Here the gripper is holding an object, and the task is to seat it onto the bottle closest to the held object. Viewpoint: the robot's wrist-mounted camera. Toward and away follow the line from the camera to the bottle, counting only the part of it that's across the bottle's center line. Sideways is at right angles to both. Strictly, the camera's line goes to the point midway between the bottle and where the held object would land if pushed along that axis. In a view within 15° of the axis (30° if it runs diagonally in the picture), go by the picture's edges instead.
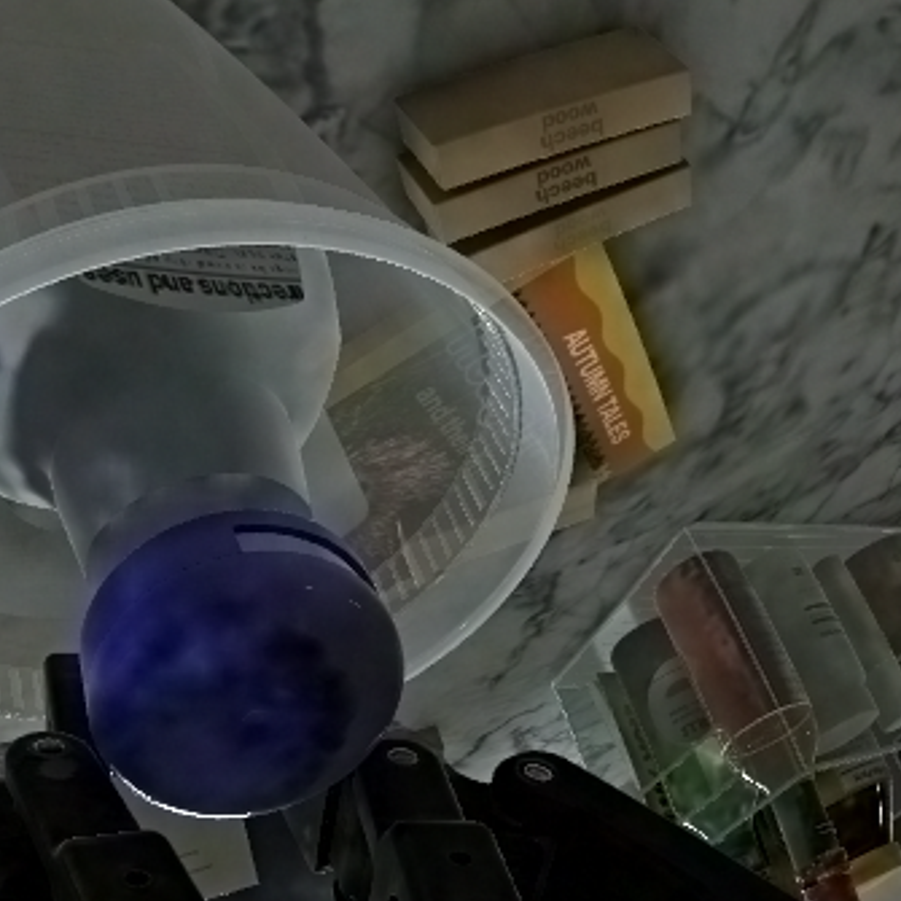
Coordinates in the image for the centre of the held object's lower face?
(230, 640)
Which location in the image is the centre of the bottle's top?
(201, 554)
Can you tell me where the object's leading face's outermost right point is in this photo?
(374, 595)
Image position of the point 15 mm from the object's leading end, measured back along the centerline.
(256, 717)
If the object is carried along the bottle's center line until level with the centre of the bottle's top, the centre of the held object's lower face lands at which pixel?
(216, 591)
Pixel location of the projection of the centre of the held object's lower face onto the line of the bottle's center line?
(216, 605)
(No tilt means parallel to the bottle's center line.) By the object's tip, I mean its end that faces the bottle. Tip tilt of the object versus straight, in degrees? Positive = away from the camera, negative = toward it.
+19°
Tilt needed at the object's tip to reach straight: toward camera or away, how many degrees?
Toward, 19°
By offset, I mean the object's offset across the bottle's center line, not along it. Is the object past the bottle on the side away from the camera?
Yes
